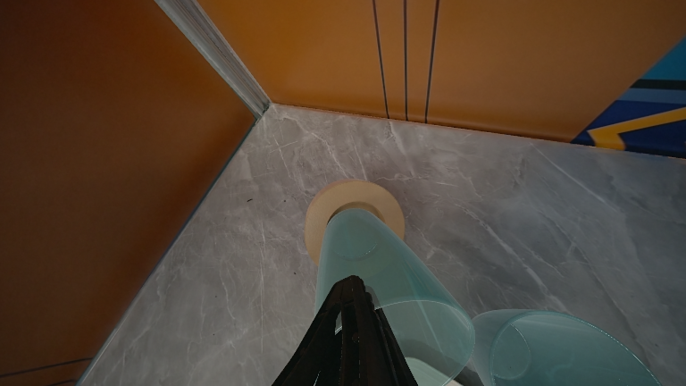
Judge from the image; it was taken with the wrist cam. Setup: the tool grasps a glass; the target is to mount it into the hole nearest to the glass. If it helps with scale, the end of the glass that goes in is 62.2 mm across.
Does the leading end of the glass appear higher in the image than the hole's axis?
yes
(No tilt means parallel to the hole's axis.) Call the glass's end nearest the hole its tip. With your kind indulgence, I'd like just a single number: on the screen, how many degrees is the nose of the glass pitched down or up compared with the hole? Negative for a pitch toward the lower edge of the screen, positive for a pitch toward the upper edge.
+12°
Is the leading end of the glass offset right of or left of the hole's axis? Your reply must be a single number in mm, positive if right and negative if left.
-5.7
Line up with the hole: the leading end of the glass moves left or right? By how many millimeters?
right, 5.7 mm
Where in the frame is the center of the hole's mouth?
(356, 232)
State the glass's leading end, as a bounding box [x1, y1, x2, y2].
[324, 207, 380, 256]
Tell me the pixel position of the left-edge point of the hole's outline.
(325, 233)
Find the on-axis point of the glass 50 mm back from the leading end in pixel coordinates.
(364, 268)
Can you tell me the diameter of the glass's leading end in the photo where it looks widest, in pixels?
56 px
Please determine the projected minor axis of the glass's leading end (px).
48 px
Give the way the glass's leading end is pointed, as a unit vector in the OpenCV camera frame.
[-0.14, -0.35, 0.93]
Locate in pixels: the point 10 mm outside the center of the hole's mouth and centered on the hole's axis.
(358, 235)
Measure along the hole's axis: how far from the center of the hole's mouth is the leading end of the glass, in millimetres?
Unclear at this size: roughly 0 to 13 mm. A closer look would help.
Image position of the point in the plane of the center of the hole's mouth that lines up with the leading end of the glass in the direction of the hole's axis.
(351, 230)
